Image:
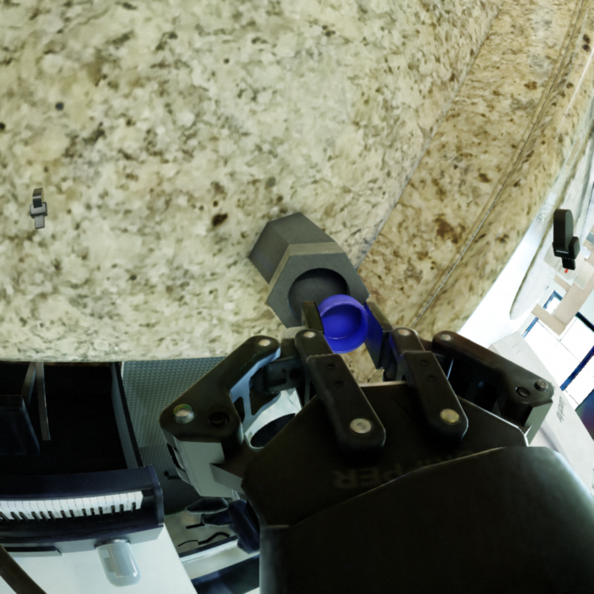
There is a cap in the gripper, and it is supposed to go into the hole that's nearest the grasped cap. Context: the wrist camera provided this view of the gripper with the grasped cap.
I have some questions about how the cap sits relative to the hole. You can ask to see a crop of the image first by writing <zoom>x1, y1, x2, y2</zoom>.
<zoom>250, 220, 410, 380</zoom>
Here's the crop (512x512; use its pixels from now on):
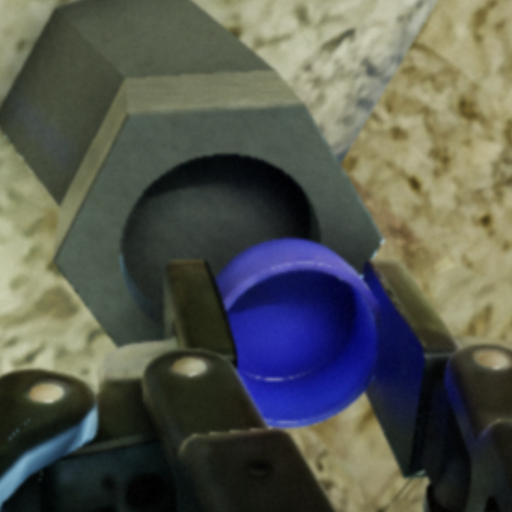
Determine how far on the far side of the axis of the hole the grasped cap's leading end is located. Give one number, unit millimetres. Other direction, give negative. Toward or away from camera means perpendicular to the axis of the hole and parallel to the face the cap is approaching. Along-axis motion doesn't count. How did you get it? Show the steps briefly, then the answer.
Leading end at (280, 311), hole at (221, 251)
Gap along the axis ≈ 4.3 mm
Pushed straight in, it lands at (277, 301)
Its miss has a component of 65.6 px away from the camera
Scale that way ≈ 5.15 px/mm
Offset = 65.6 / 5.15 = 12.7 mm
So: +12.7
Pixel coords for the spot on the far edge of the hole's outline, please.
(251, 337)
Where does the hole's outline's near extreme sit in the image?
(188, 158)
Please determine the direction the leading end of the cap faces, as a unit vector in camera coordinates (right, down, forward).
[-0.05, -0.31, 0.95]
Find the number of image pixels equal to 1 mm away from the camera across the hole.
5.3
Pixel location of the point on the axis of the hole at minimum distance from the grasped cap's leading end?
(224, 260)
